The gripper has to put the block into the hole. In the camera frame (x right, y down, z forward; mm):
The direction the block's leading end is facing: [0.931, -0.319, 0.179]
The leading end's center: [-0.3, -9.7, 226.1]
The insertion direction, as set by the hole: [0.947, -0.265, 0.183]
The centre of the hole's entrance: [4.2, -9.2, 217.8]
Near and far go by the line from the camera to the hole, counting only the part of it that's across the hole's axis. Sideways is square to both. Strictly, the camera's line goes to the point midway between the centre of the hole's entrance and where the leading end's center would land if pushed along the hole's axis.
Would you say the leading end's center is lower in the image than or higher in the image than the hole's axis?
higher
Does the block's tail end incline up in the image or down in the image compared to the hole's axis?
down
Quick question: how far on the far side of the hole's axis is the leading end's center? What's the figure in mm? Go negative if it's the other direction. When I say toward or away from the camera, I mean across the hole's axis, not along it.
+9.0
